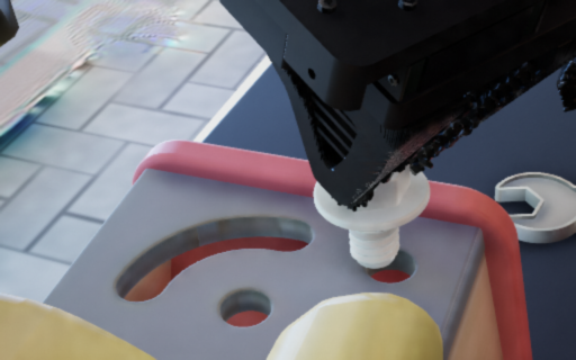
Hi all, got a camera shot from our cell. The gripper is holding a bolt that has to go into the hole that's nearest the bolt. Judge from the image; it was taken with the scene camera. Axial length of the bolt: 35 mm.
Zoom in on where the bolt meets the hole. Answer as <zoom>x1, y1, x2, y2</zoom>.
<zoom>330, 190, 450, 310</zoom>
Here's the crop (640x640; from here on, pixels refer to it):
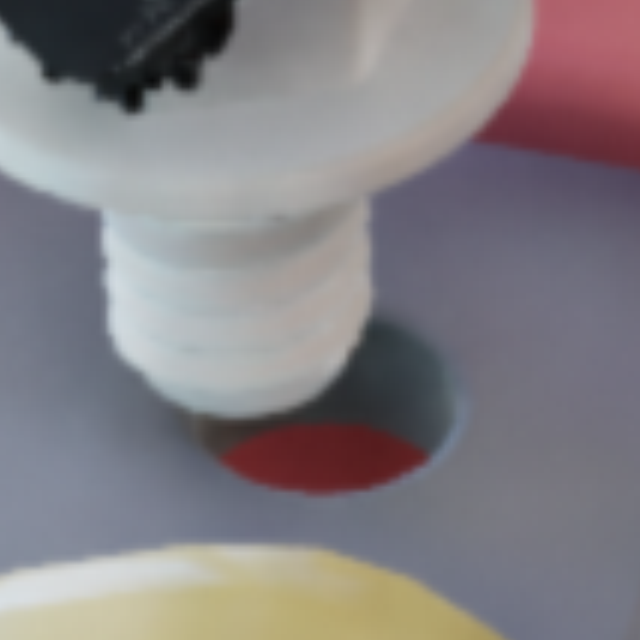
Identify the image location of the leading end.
x=243, y=342
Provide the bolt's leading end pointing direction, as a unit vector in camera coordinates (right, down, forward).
[0.09, 0.80, 0.59]
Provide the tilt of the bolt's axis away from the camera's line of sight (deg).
49°
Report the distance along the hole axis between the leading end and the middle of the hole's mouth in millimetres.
3.6 mm
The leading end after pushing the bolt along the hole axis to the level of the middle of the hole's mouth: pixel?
x=245, y=389
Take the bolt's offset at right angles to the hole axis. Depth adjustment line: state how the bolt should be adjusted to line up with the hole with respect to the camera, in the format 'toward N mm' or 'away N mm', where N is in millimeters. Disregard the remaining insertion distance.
toward 1.0 mm
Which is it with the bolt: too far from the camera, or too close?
Too far from the camera, 1.0 mm.
